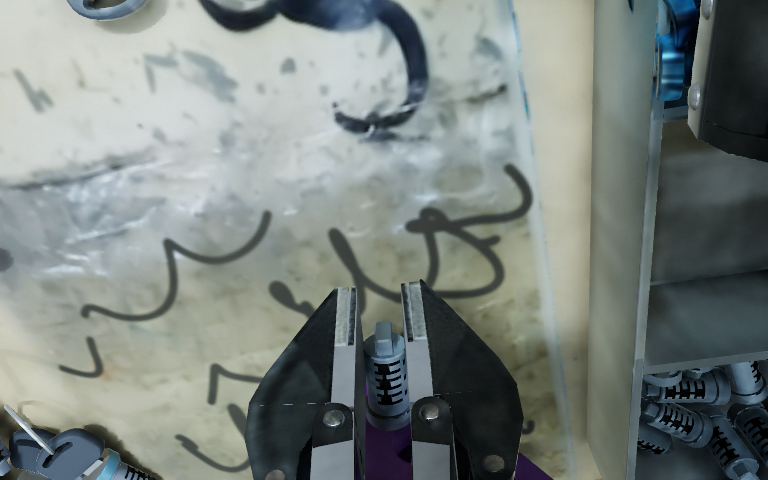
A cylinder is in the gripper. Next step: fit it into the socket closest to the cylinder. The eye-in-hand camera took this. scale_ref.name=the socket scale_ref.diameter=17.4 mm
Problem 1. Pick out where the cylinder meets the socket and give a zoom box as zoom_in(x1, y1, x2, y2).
zoom_in(300, 270, 510, 480)
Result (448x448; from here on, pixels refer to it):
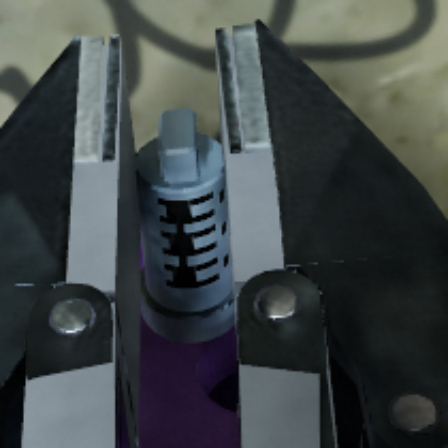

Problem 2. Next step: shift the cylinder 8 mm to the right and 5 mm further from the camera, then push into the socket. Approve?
Yes. It's already straight, so go ahead.
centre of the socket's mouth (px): (253, 366)
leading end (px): (192, 304)
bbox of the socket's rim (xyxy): [197, 322, 311, 414]
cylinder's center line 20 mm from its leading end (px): (183, 194)
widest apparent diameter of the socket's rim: 114 px
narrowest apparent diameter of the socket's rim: 91 px
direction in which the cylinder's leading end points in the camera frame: [0.07, 0.88, 0.48]
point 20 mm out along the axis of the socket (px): (245, 268)

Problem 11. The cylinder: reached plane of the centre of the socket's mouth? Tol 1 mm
no
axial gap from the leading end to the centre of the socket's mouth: 19 mm
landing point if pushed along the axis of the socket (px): (203, 397)
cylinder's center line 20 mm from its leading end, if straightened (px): (179, 194)
